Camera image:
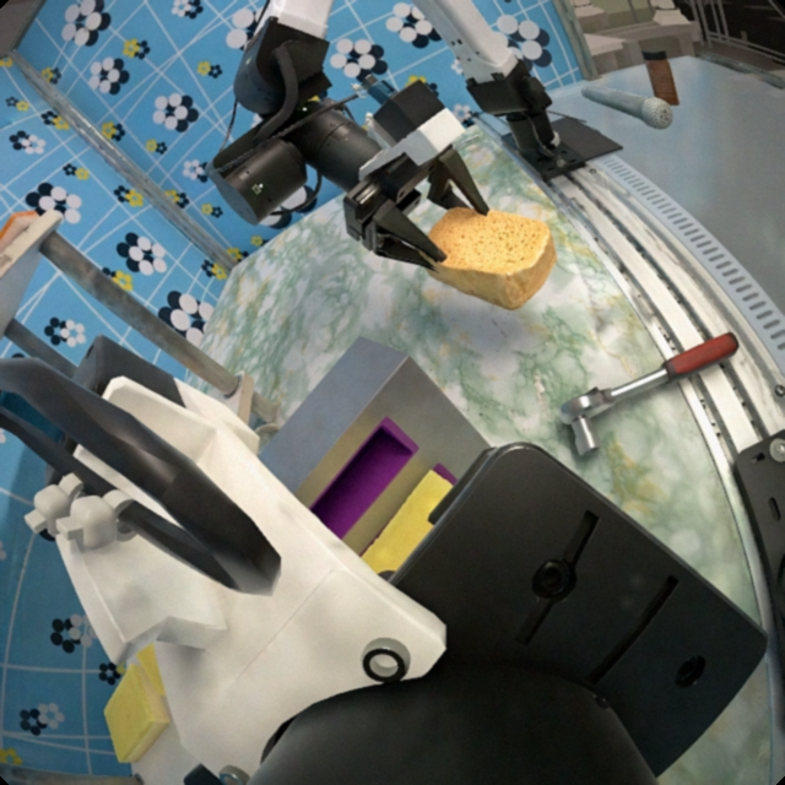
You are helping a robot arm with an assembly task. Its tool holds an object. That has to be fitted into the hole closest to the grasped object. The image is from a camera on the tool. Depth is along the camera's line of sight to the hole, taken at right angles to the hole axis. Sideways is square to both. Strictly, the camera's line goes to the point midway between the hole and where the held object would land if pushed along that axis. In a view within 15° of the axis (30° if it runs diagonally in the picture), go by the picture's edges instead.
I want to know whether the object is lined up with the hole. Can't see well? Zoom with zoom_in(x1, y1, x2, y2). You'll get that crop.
zoom_in(250, 400, 470, 620)
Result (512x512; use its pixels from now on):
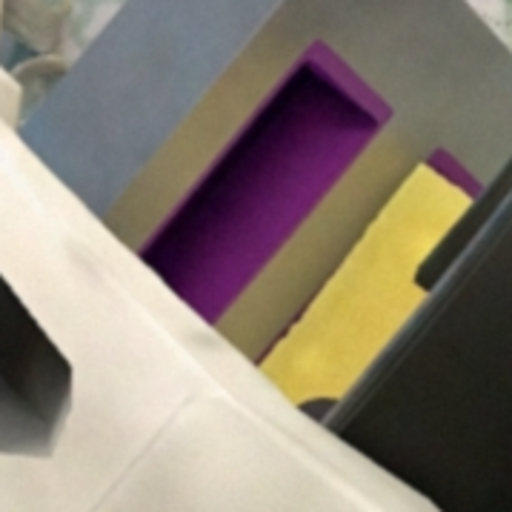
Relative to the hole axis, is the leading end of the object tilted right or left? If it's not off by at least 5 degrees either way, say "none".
none
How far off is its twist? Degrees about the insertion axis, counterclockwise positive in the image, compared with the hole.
+3
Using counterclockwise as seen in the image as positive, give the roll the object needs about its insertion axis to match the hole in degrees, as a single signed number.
-3
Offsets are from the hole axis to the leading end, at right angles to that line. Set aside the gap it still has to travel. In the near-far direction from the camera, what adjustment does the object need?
Move it farther from the camera.
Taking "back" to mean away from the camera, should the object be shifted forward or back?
back
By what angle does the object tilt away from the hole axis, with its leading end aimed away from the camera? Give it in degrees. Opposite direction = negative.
2
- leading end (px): (348,309)
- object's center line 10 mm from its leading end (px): (371,336)
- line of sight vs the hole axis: 49 degrees
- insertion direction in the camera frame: [-0.47, -0.28, 0.83]
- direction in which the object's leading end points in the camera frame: [-0.44, -0.26, 0.86]
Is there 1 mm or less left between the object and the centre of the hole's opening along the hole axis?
yes
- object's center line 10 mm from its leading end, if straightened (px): (373,337)
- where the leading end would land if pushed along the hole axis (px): (347,308)
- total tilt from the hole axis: 3 degrees
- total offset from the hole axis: 2.2 mm
